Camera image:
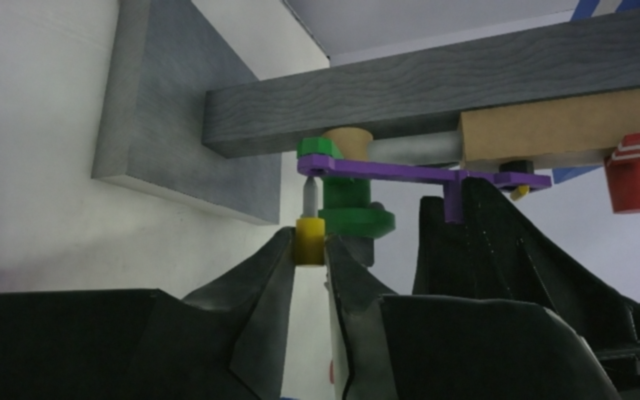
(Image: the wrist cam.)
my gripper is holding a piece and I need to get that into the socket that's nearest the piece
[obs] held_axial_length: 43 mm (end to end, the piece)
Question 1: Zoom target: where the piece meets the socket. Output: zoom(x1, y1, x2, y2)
zoom(270, 140, 370, 240)
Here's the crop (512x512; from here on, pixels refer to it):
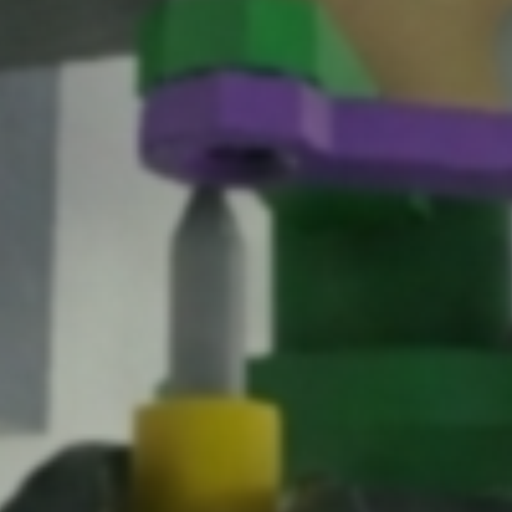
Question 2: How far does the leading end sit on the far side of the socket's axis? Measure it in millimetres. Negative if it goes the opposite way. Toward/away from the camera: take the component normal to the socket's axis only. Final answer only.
0.5
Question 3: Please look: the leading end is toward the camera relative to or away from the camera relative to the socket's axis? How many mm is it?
away, 0.5 mm
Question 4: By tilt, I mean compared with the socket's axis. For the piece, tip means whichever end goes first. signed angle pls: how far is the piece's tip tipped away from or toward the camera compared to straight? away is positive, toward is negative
+5°
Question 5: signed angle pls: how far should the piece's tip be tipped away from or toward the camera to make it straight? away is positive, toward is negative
-5°
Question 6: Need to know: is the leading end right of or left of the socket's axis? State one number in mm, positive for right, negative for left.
-2.8
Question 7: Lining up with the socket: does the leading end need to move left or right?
right
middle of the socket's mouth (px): [237, 163]
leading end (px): [208, 186]
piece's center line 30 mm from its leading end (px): [206, 499]
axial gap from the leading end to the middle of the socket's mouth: 2.2 mm
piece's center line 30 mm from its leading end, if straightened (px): [202, 503]
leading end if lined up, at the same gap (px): [237, 185]
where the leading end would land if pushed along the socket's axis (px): [208, 164]
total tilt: 5 degrees
